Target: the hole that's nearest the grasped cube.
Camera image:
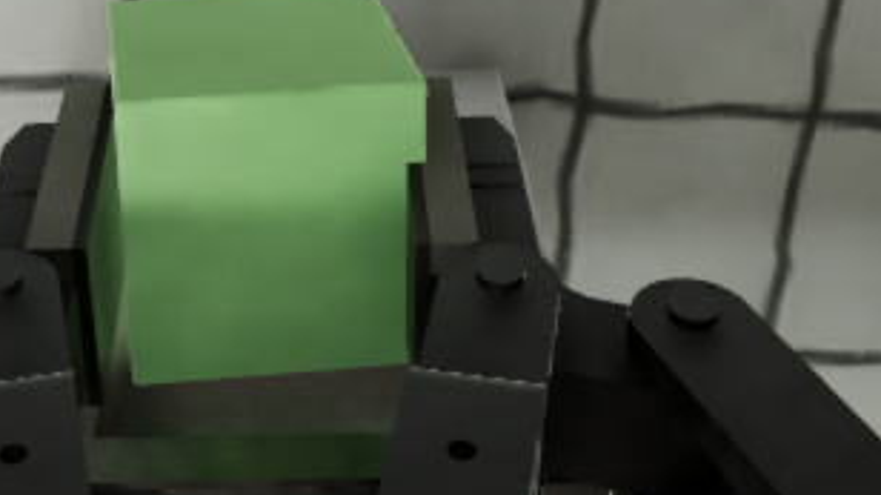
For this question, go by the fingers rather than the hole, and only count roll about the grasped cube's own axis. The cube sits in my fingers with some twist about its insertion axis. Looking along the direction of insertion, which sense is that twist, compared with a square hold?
Counterclockwise
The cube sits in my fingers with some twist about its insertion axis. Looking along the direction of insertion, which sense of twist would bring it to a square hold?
Clockwise
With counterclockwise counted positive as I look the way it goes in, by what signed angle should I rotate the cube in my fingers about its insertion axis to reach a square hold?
-8°
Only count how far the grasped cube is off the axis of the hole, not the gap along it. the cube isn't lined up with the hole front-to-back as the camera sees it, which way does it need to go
forward, toward the camera
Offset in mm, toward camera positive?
-3.9 mm
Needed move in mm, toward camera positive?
3.9 mm
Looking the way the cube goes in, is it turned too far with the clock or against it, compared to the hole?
Against it
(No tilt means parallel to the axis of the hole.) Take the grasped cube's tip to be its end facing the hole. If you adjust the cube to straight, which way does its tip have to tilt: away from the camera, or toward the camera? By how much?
Away from the camera, 4 degrees
